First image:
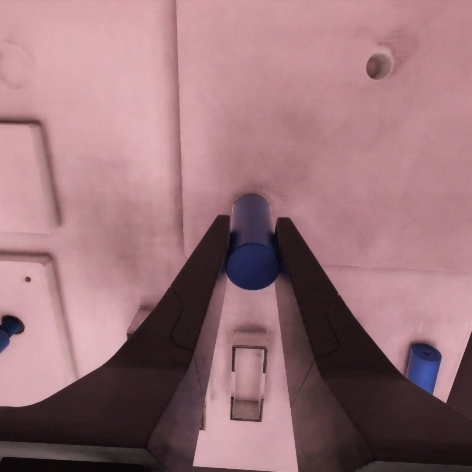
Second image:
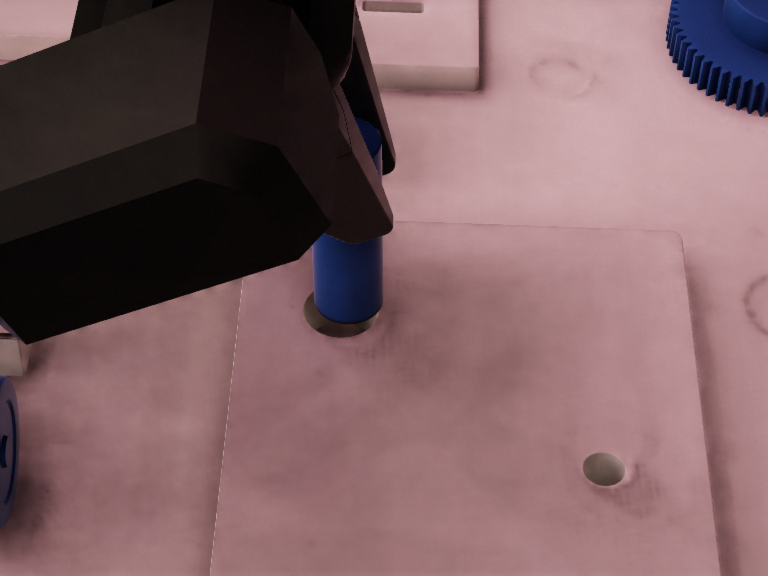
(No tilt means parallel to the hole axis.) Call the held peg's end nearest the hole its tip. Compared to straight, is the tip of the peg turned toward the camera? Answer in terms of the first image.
Yes
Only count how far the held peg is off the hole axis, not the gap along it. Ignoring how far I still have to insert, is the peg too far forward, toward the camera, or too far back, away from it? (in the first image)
It's too far forward.
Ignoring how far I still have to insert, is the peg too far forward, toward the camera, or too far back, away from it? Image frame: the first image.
It's too far forward.
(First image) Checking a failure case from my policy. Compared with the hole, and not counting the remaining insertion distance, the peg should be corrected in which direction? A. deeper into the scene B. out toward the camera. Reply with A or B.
A
